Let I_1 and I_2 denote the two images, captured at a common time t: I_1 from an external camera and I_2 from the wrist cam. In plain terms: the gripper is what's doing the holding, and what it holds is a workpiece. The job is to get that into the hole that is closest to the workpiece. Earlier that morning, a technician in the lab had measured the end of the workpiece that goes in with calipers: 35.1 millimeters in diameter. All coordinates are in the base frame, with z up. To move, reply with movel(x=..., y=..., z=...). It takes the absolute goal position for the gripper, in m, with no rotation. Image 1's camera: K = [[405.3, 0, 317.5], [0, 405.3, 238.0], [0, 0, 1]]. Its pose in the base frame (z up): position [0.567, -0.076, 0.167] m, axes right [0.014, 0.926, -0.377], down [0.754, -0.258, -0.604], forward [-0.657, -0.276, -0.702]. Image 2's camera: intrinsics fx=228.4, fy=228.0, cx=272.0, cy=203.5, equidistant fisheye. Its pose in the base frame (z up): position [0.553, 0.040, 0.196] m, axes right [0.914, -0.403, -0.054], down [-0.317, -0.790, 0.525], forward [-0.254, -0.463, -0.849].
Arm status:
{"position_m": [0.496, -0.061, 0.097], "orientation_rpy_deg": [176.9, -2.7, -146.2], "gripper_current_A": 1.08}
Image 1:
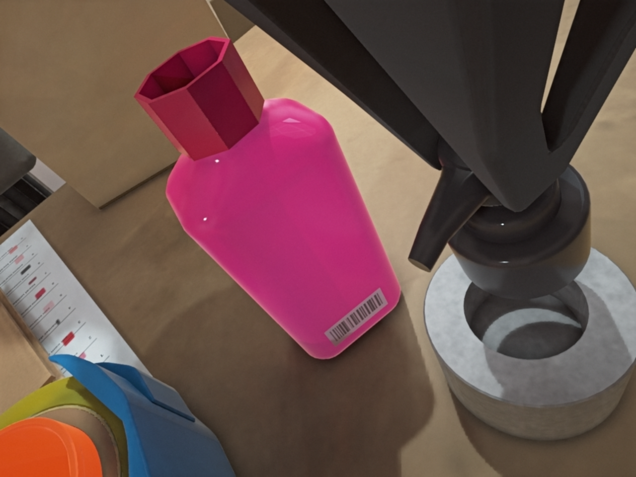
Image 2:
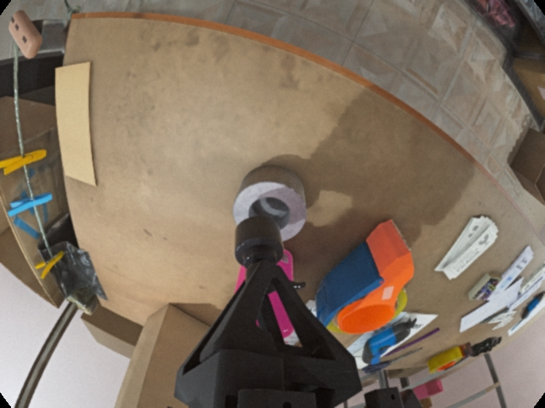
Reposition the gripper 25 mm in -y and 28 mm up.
movel(x=0.496, y=-0.086, z=0.125)

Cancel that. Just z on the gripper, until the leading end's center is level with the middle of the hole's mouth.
movel(x=0.496, y=-0.061, z=0.073)
